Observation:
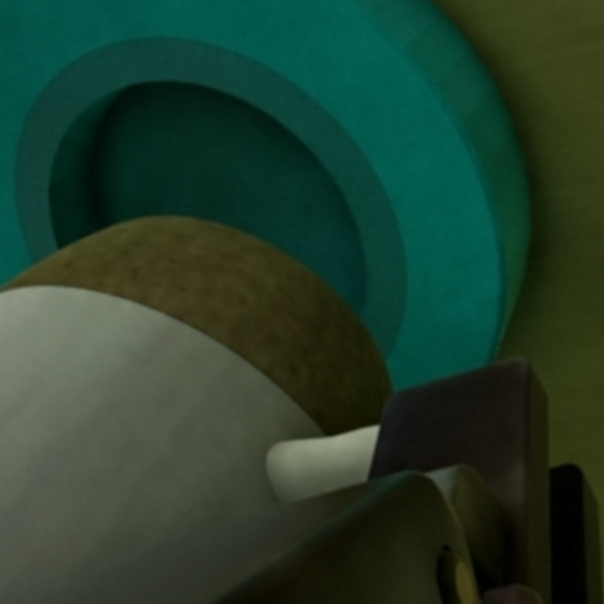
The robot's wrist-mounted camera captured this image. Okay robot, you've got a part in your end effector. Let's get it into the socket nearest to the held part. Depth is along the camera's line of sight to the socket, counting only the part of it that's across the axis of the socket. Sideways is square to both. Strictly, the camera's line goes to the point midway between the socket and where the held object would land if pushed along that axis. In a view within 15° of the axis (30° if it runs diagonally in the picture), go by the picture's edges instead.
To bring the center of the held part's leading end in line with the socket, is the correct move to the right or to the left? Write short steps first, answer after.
Leading end at [231, 359], socket at [201, 249]
Gap along the axis ≈ 27.6 mm
Pushed straight in, it lands at [285, 293]
Its miss has a component of 91.4 px to the right
Scale that way ≈ 4.19 px/mm
Offset = 91.4 / 4.19 = 21.8 mm
So: left

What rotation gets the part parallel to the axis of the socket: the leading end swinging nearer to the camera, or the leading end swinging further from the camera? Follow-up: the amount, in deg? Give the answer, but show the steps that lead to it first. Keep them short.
Leading end at [231, 359]
50 mm back along its center line: [86, 561]
If it were straight, that would be at [85, 535]
The difference has a component of 22.4 px further from the camera
At about 3.64 px/mm, that's 22.4 / 3.64 = 6.2 mm
Its back end leans asin(6.2 / 50) = 7° that way, so its leading end points nearer to the camera
So: further, 7°
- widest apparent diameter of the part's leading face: 355 px
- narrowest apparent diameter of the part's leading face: 221 px
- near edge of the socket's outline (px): [299, 138]
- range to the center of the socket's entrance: 22.0 cm
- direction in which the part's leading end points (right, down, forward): [0.30, -0.53, 0.79]
